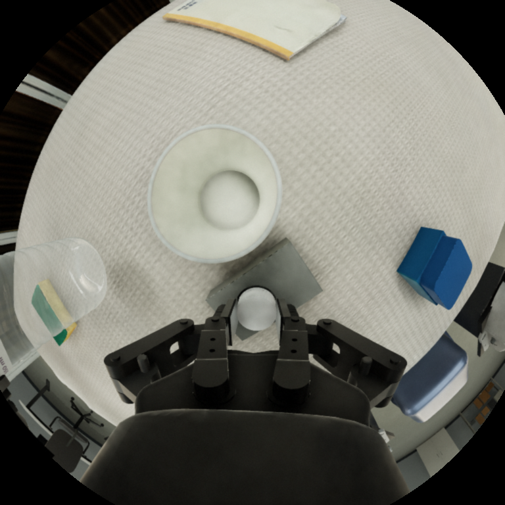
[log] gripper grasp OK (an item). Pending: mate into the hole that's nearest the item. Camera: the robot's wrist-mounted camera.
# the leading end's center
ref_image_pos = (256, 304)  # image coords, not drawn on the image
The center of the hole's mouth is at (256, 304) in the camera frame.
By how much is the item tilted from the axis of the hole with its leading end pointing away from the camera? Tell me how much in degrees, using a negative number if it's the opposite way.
1.5
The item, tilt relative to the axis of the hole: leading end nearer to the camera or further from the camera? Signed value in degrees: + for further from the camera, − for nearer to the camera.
1.5
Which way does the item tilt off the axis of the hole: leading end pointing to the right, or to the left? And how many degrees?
1.3° right
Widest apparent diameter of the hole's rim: 41 px
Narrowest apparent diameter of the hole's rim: 36 px
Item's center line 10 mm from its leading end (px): (256, 310)
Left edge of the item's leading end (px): (238, 304)
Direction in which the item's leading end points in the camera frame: [0.04, -0.19, 0.98]
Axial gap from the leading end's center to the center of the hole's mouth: 1 mm
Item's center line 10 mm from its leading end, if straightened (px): (256, 310)
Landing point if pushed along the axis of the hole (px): (256, 304)
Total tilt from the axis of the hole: 2.0°
